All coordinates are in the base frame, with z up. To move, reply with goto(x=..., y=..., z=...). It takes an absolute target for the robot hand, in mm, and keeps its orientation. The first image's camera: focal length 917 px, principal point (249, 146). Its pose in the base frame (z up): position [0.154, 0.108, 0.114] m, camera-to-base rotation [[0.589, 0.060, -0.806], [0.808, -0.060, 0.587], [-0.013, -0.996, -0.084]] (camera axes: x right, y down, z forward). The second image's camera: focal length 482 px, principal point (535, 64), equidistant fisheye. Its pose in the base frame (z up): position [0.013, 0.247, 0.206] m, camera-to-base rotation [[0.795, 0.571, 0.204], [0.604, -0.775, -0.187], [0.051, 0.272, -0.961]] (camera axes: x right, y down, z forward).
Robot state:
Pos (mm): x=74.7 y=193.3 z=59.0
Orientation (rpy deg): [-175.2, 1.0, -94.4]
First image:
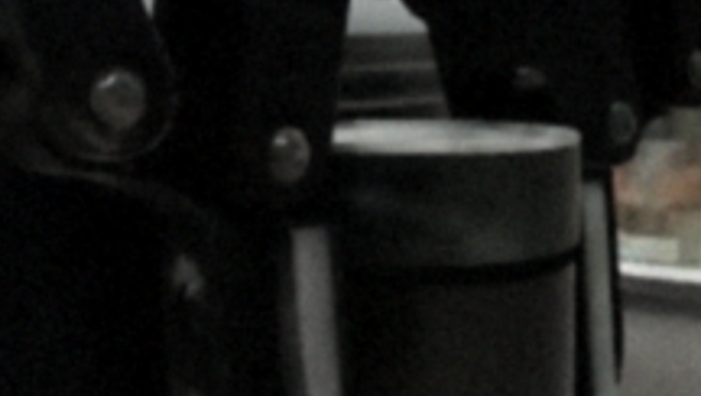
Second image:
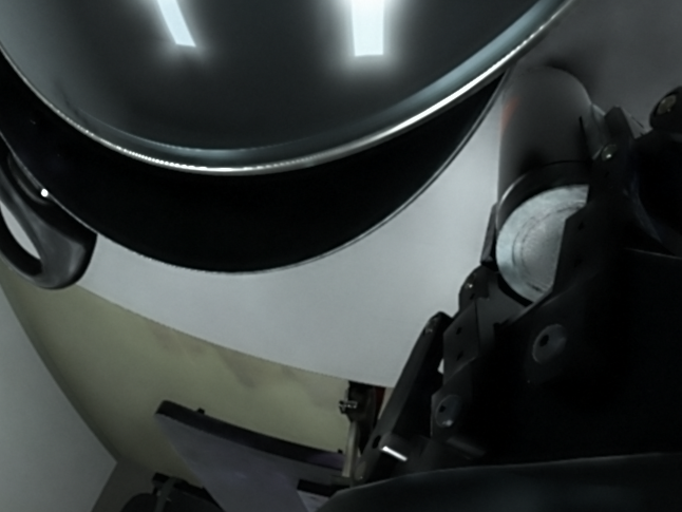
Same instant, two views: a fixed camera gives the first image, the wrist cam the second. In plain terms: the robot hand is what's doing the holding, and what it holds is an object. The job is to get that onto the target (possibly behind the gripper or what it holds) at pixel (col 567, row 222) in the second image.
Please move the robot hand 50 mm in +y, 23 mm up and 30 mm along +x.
goto(x=104.7, y=243.3, z=82.0)
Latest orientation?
[-175.2, 1.0, -94.4]
